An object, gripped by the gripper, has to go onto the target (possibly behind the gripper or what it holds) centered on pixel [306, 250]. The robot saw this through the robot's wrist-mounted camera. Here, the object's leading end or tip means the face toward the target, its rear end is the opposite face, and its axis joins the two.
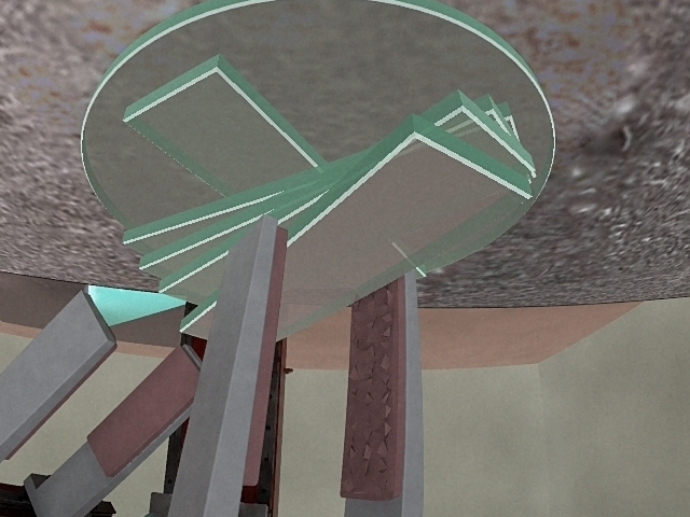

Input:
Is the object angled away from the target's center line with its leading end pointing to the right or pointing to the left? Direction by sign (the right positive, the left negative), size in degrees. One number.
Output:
3.8

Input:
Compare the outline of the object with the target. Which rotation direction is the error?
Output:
Counterclockwise

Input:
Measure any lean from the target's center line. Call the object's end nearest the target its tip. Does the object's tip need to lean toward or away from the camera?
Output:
It needs to lean toward the camera.

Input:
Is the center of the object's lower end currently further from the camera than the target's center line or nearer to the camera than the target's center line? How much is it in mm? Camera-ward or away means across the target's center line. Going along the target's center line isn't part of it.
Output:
nearer, 0.2 mm

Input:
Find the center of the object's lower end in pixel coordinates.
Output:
[304, 275]

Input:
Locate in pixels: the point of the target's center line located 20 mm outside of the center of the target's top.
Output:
[304, 322]

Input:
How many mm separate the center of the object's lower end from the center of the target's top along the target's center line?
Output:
7.3 mm

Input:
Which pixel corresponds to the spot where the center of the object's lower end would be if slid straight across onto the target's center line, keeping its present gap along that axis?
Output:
[306, 275]
